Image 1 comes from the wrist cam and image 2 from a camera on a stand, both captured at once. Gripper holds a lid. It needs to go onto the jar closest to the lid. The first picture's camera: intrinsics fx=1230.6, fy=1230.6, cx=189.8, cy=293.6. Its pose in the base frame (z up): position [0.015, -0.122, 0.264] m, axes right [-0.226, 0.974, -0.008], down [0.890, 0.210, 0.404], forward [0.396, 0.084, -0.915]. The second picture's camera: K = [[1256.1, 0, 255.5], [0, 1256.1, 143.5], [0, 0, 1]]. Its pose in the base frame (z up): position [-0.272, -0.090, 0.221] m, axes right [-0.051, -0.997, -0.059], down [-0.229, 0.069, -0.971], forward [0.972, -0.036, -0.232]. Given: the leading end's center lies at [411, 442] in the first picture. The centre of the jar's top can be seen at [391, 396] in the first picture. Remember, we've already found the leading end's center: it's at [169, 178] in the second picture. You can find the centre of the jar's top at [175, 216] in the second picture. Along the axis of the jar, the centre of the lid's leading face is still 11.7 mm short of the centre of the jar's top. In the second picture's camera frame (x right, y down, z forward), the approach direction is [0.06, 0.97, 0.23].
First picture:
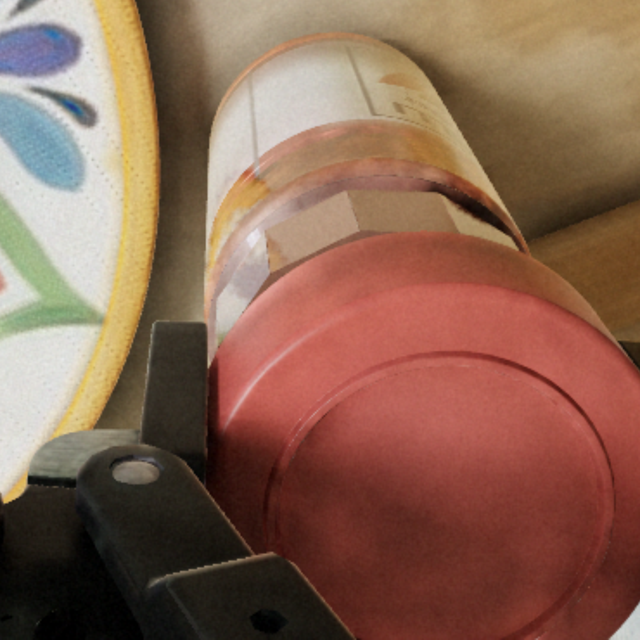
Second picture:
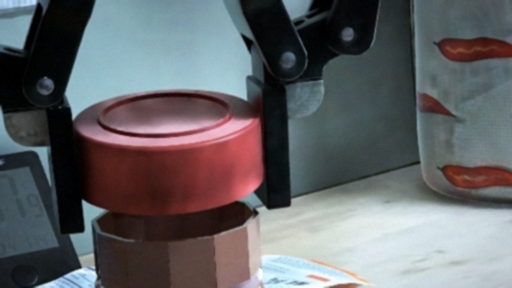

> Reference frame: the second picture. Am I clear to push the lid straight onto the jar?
No. Swing the lid's tail end 6 deg away from the camera, pivoting on its leading end. Shift the lid 0.9 mm right. Then guide it straight on.
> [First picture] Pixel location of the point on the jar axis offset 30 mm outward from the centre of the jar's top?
[428, 521]
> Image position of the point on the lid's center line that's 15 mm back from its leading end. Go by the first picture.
[432, 495]
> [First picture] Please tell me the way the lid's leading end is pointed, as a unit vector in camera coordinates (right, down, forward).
[0.00, -0.30, 0.95]
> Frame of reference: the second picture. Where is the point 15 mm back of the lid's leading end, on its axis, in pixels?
[166, 130]
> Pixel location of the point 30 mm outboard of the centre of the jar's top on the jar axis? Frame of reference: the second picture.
[167, 118]
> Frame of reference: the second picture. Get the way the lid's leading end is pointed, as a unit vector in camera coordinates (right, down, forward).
[0.03, 0.94, 0.33]
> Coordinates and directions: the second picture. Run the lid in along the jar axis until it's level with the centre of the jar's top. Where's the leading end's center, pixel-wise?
[172, 216]
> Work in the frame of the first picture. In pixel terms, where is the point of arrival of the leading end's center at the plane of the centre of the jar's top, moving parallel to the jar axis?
[397, 398]
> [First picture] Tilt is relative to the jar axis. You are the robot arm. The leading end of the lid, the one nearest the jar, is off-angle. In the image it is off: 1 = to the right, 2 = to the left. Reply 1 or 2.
2
